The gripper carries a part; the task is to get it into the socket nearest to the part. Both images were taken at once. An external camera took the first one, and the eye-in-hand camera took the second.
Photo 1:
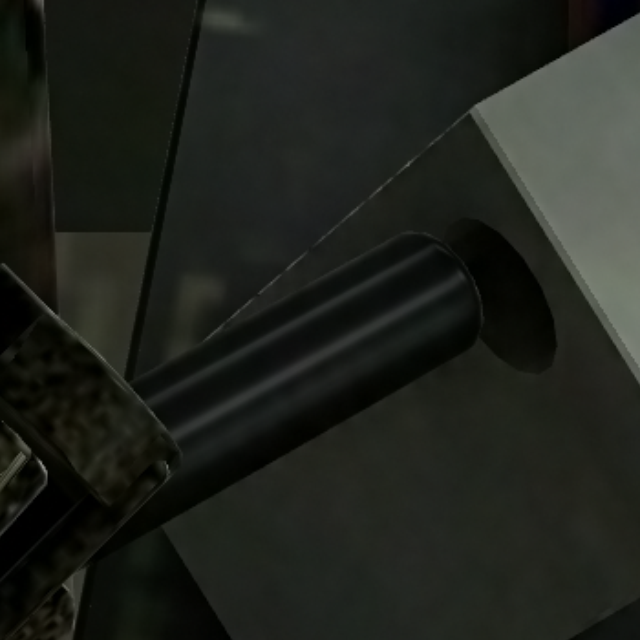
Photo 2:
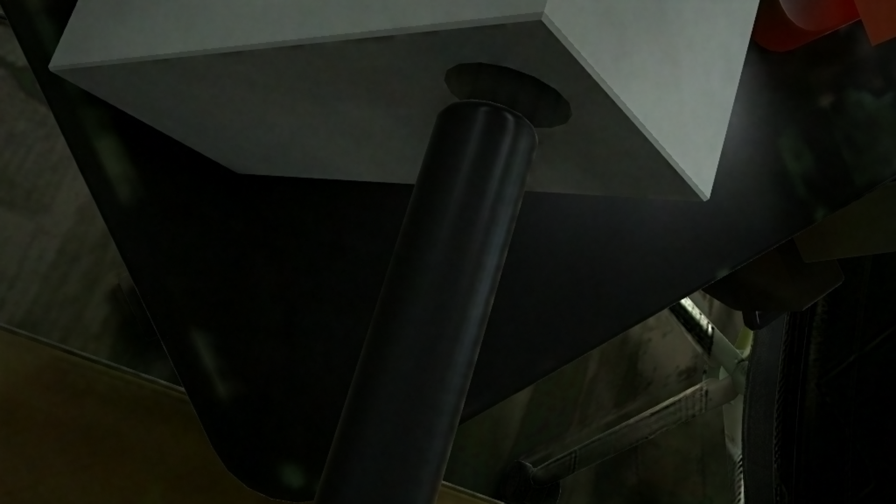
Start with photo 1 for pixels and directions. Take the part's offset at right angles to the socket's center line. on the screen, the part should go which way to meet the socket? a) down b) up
a
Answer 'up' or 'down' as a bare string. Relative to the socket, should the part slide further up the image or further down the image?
down
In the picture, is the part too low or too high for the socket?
It's too high in the picture.
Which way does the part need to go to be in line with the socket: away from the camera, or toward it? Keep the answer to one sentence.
It needs to go away from the camera.
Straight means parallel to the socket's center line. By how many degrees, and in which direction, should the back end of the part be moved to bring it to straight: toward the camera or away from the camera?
1.9°, away from the camera
